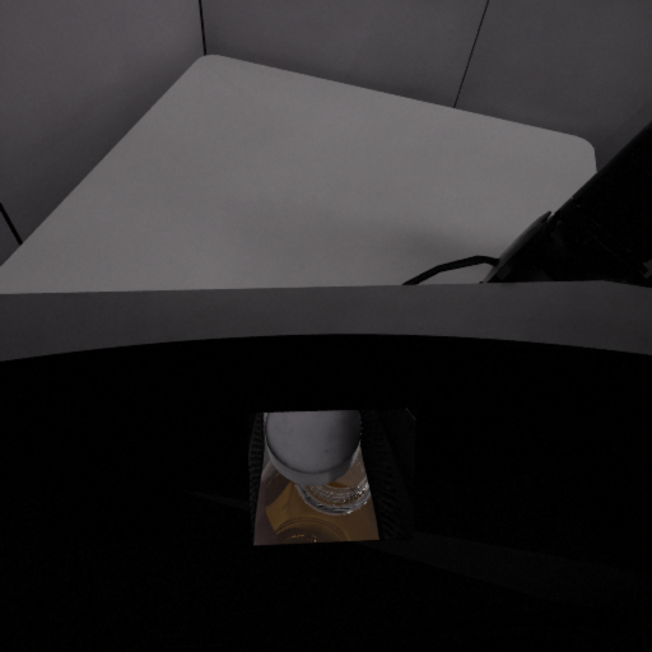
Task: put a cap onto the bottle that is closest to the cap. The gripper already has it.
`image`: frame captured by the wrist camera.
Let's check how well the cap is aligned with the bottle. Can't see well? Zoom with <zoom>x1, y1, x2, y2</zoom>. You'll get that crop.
<zoom>210, 300, 420, 510</zoom>
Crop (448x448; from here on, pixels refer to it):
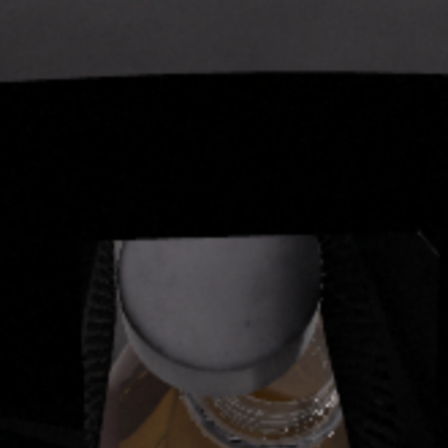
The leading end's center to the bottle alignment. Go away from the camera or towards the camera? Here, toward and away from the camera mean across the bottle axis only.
Towards
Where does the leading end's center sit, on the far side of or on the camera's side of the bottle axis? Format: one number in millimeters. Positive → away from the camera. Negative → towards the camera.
0.9
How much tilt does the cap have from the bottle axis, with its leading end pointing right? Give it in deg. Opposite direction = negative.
3.7
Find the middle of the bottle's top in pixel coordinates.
(275, 333)
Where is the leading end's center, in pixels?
(220, 299)
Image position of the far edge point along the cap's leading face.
(240, 212)
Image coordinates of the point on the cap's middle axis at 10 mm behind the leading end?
(219, 273)
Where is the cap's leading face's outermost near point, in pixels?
(197, 396)
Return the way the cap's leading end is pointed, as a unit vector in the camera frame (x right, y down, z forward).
[-0.02, 0.57, 0.82]
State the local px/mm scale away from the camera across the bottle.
6.1
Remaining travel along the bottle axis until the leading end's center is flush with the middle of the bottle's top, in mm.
5.5 mm
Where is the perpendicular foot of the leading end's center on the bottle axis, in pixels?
(279, 319)
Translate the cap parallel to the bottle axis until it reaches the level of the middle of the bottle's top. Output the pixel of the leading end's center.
(217, 314)
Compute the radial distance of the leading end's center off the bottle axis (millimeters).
9.5
